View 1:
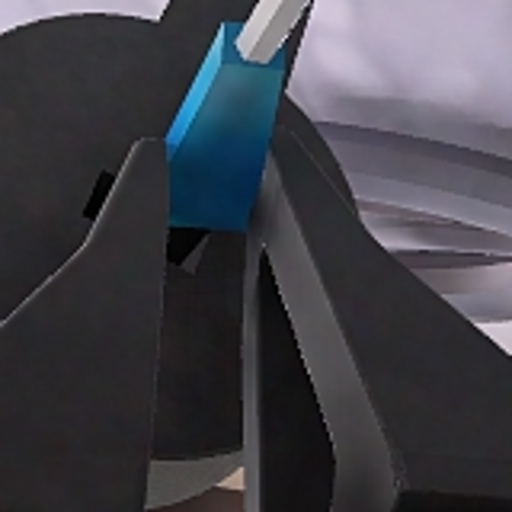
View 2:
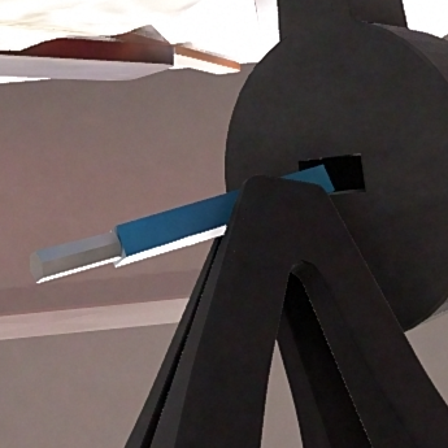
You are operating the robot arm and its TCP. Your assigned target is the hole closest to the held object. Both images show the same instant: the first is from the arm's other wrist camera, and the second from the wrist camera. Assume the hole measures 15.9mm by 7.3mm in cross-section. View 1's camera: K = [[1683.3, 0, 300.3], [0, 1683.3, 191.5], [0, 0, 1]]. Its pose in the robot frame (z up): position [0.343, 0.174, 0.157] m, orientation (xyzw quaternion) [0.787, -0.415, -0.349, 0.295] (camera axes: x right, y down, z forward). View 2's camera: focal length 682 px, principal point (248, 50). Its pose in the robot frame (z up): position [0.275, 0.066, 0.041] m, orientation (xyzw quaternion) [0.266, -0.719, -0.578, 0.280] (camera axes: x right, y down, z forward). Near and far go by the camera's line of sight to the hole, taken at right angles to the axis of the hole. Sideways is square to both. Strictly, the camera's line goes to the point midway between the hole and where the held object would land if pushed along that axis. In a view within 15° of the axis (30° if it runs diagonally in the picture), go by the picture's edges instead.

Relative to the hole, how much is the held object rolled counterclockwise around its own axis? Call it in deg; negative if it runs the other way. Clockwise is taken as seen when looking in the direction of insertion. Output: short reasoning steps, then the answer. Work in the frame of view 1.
Across its leading end, its midline runs from (140, 204) to (250, 219)
Matched to the hole, that would run from (144, 189) to (247, 233)
So it's rolled about 17° counterclockwise
Final answer: 17
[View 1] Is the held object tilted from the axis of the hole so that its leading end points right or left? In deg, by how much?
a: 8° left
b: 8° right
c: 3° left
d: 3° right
b
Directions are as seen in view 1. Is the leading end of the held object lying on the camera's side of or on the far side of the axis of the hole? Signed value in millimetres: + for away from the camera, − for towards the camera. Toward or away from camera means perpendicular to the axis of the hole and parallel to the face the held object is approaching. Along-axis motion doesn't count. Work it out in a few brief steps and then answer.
View 1: leading end at (196, 211), hole at (147, 221)
View 2: leading end at (313, 188), hole at (330, 175)
Let g be the gap along the axis, d the offset away from view 1's camera, and s the offset to the right in view 1
s ≈ 3.8 mm
In view 1 it looks 4.5 mm out along the axis: 0.55 g + 0.84 d - 0.01 s = 4.5
In view 2 it looks 3.3 mm out along the axis: 0.62 g - 0.18 d - 0.77 s = 3.3
Solving: g = 9.8 mm, d = -1.0 mm
Final answer: -1.0
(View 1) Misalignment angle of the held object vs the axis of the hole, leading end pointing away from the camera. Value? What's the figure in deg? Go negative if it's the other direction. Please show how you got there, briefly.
Leading end at (196, 211)
30 mm back along its center line: (241, 93)
If it were straight, that would be at (298, 88)
The difference has a component of 35.0 px towards the camera
At about 7.32 px/mm, that's 35.0 / 7.32 = 4.8 mm
Its tail end leans asin(4.8 / 30) = 9° that way, so its leading end points away from the camera
Final answer: 9
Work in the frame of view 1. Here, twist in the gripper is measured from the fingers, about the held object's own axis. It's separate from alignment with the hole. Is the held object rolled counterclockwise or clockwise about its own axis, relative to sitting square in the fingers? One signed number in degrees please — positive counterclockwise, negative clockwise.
-1
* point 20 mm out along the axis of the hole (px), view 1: (206, 147)
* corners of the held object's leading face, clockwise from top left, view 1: (142, 186), (251, 201), (249, 237), (138, 222)
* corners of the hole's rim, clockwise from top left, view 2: (297, 160), (360, 153), (365, 192), (302, 196)
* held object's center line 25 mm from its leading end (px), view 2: (199, 221)
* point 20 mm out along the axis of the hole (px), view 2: (260, 183)
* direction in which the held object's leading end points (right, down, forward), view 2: [0.80, -0.10, 0.60]
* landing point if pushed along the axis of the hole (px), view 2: (345, 183)
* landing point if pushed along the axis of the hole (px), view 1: (167, 246)
